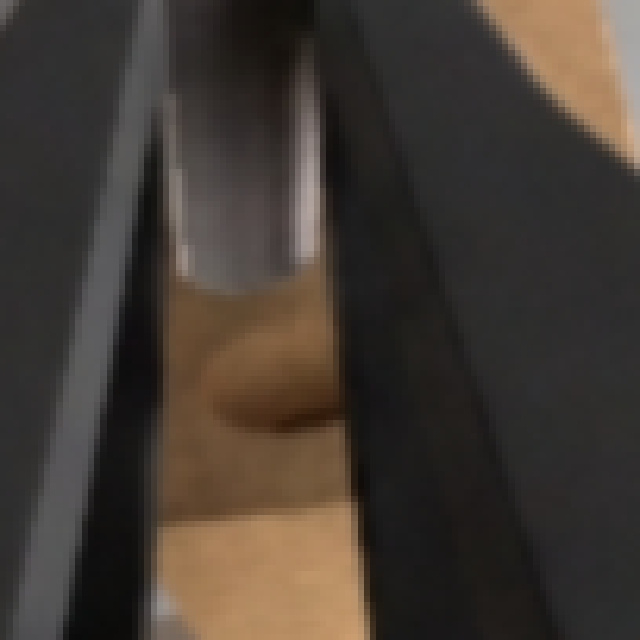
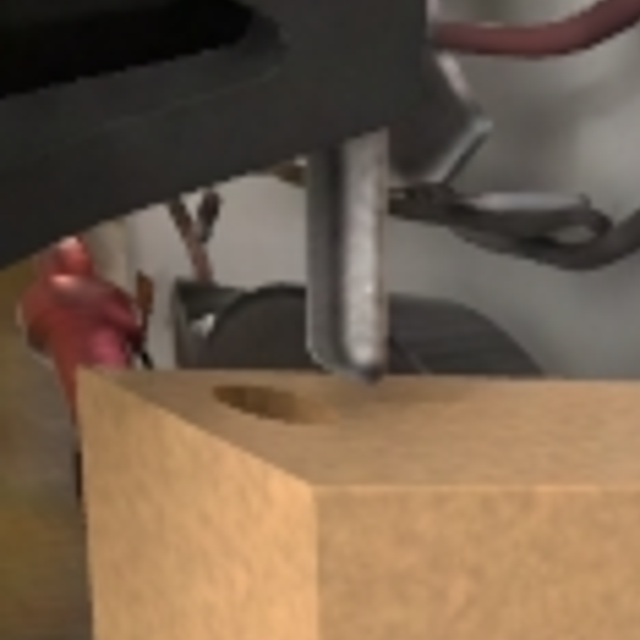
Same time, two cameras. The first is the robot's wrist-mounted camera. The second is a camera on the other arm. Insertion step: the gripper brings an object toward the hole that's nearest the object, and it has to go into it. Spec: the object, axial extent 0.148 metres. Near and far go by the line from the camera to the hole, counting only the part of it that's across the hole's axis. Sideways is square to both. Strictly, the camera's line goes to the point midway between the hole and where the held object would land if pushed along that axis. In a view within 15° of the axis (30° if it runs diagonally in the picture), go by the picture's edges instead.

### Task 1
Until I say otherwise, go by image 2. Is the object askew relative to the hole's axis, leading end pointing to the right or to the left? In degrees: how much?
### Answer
Left, 1°
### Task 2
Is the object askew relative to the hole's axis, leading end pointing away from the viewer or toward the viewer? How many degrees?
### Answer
Away, 12°
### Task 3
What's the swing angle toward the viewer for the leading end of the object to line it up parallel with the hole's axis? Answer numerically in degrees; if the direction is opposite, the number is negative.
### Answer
12
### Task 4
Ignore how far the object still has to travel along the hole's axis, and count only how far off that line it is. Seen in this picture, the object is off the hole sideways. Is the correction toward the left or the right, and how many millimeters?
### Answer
Toward the left, 6.3 mm
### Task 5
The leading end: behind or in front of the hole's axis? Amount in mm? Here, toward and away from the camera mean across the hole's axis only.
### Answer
Behind, 7.1 mm
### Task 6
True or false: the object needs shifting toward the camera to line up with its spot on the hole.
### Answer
True
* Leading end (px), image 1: [242, 270]
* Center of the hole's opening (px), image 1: [295, 376]
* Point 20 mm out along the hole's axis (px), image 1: [237, 236]
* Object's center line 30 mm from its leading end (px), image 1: [234, 52]
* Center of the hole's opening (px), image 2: [275, 404]
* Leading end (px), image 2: [345, 373]
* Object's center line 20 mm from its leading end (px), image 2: [345, 199]
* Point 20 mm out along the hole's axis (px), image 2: [267, 213]
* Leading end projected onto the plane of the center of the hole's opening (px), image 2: [346, 397]
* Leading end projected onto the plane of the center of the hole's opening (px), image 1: [249, 288]
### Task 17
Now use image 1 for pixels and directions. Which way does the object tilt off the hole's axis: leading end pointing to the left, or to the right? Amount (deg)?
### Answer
Left, 10°
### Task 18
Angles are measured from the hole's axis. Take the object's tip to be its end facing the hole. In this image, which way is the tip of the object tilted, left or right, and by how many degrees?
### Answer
Left, 10 degrees
